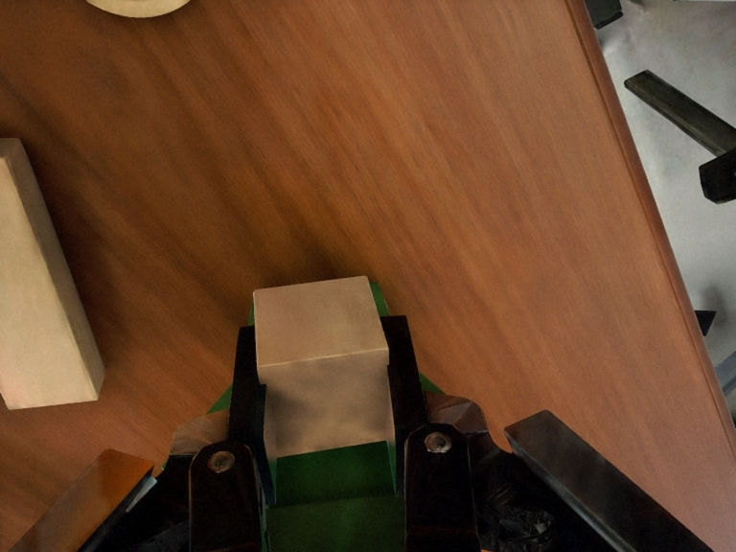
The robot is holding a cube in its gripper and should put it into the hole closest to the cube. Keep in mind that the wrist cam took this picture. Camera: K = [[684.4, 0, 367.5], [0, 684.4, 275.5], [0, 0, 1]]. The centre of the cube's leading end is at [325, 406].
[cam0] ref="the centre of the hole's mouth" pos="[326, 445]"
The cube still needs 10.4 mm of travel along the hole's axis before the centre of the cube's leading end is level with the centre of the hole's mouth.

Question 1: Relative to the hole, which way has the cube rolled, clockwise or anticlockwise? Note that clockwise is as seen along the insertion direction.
Anticlockwise
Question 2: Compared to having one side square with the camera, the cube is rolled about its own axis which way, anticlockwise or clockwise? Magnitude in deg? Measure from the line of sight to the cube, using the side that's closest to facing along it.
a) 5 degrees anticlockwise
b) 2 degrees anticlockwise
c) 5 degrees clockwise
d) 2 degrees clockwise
b
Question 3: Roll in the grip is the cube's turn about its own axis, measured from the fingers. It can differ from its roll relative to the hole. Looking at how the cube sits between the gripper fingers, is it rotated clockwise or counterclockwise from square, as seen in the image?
Counterclockwise
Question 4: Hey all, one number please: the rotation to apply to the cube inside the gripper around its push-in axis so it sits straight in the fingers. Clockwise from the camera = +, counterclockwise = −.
5°
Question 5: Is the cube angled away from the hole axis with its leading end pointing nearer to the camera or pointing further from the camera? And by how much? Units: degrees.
1 degree nearer
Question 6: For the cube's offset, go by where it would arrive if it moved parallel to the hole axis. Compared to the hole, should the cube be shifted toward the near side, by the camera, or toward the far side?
Toward the near side, 4 mm.
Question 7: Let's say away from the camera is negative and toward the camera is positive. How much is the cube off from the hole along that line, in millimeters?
-4 mm
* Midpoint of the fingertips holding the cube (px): [325, 349]
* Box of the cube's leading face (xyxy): [267, 360, 391, 459]
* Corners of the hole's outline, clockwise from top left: [264, 405], [382, 392], [398, 493], [261, 509]
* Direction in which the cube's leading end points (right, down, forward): [0.04, 0.83, 0.56]
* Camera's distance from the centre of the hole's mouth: 18.1 cm
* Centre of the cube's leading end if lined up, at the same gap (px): [323, 417]
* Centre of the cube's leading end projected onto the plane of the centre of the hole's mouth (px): [329, 434]
